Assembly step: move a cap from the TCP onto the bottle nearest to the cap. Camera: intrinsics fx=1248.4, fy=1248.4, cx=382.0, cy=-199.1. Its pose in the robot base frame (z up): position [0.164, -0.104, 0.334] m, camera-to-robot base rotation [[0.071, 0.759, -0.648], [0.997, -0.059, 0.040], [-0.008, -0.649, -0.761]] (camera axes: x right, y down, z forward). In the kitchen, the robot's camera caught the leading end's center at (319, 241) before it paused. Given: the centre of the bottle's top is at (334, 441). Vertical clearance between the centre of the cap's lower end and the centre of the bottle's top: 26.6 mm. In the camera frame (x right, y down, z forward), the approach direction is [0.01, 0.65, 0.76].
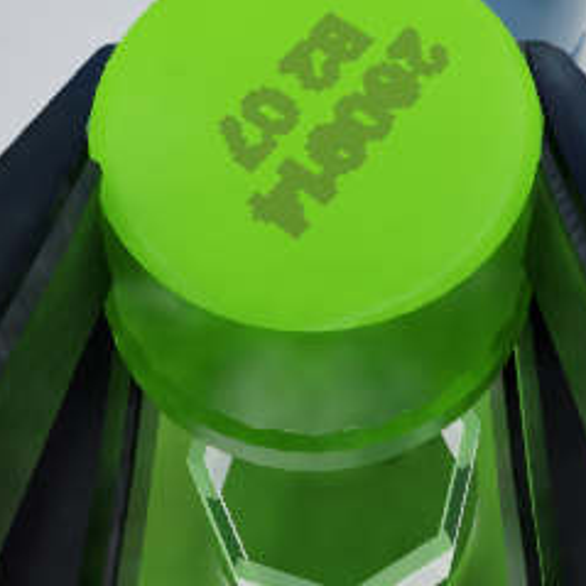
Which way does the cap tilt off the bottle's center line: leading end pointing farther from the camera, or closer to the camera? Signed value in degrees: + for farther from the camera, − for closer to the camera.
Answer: -6

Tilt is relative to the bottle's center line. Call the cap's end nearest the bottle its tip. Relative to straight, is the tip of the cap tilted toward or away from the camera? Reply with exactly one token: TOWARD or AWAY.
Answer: TOWARD

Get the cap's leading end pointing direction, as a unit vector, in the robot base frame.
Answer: [0.12, -0.04, -0.99]

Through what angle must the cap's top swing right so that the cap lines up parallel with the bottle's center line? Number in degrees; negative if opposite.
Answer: -3

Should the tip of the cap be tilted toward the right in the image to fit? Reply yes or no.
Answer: yes

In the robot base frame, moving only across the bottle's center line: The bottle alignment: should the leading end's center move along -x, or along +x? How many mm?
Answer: +x, 7.5 mm

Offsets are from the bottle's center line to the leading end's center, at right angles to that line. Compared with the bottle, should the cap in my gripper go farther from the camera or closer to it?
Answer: It should go closer to the camera.

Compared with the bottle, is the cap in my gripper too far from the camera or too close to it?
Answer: It's too far from the camera.

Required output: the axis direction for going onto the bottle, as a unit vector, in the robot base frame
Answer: [0.00, 0.00, -1.00]

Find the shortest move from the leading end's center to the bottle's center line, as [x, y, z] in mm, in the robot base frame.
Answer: [7.5, -0.3, 0.0]
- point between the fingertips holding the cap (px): (320, 110)
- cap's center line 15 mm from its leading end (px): (317, 131)
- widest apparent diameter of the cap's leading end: 434 px
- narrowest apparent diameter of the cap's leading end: 405 px
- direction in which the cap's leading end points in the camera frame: [-0.02, 0.73, 0.68]
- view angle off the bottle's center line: 14°
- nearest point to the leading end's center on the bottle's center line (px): (320, 345)
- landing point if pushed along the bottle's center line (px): (333, 351)
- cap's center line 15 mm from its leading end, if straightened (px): (309, 155)
